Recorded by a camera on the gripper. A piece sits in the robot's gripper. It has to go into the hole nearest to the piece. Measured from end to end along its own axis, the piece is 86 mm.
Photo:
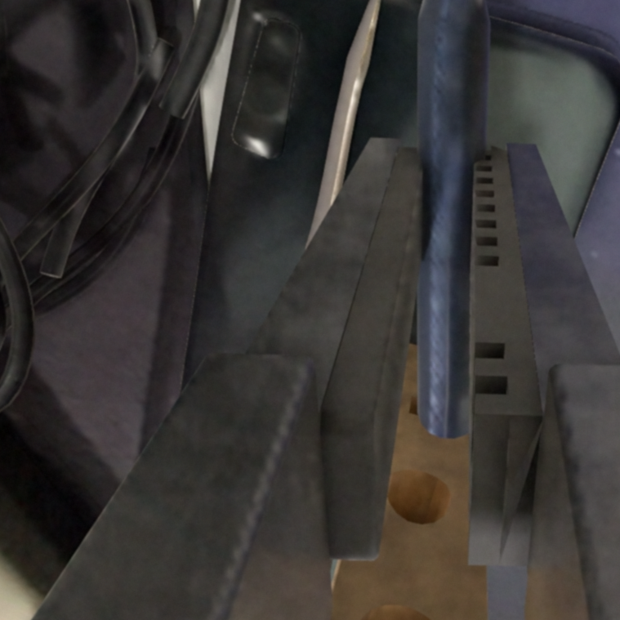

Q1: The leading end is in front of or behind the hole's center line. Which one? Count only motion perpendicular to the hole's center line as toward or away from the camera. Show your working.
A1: Leading end at [449, 418], hole at [418, 495]
Gap along the axis ≈ 17.0 mm
Pushed straight in, it lands at [416, 524]
Its miss has a component of 27.6 px toward the viewer
Scale that way ≈ 3.98 px/mm
Offset = 27.6 / 3.98 = 6.9 mm
=> In front
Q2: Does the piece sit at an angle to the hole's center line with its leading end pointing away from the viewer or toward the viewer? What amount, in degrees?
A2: 3 deg away
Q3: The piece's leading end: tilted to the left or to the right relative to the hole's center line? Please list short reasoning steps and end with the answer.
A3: Leading end at [449, 418]
30 mm back along its center line: [453, 193]
If it were straight, that would be at [515, 201]
The difference has a component of 61.9 px to the left
At about 8.47 px/mm, that's 61.9 / 8.47 = 7.3 mm
Its tail end leans asin(7.3 / 30) = 14° that way, so its leading end points to the right
=> Right
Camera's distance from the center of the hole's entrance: 11.6 cm
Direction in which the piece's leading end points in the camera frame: [-0.03, 0.93, 0.37]
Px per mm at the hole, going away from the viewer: 3.7
